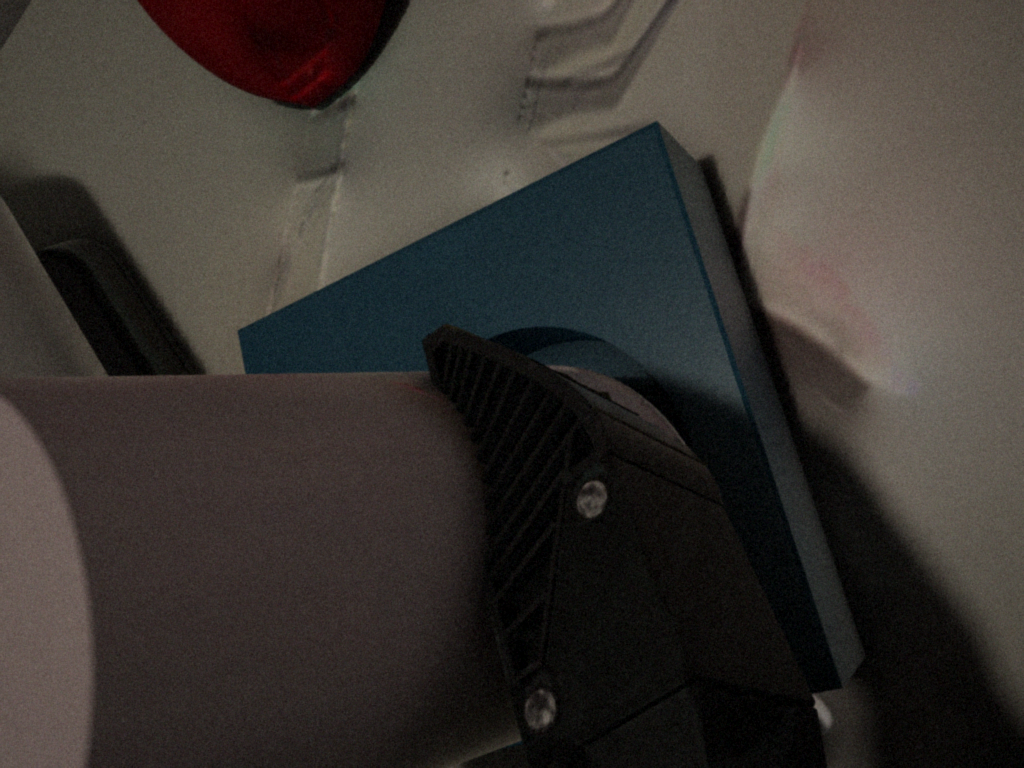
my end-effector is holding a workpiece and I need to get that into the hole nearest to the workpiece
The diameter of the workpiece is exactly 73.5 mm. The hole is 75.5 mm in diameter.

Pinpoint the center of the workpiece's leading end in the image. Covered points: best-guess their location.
(553, 536)
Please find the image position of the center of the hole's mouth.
(534, 494)
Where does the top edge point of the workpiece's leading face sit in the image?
(534, 366)
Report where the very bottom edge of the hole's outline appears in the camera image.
(552, 670)
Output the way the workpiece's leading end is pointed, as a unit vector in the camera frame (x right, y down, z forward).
[0.56, 0.05, 0.83]
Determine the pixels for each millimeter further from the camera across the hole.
4.0
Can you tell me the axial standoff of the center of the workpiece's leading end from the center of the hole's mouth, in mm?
3.9 mm
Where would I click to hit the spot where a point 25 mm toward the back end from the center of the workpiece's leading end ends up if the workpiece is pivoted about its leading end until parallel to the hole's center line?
(494, 544)
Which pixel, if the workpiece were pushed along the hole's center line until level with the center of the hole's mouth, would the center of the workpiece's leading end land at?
(561, 534)
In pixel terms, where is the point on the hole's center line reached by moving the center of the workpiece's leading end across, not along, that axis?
(526, 494)
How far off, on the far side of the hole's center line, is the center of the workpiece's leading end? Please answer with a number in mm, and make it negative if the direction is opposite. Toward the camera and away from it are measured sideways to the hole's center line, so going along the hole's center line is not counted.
-5.5
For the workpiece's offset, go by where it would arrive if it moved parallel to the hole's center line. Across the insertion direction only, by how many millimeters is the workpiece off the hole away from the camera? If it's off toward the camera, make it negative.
-5.5 mm
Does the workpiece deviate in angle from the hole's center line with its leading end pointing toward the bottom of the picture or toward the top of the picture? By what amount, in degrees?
up, 1°
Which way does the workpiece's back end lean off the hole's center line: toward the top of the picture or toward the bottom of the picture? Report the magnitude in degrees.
down, 1°
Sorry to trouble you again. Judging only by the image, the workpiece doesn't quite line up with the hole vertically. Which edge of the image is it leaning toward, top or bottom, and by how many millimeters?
Bottom, 9.4 mm
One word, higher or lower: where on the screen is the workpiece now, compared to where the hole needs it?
lower
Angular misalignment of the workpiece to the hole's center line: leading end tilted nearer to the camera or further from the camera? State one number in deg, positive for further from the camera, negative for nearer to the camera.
-5
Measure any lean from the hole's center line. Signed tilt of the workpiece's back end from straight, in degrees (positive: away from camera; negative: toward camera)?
+5°
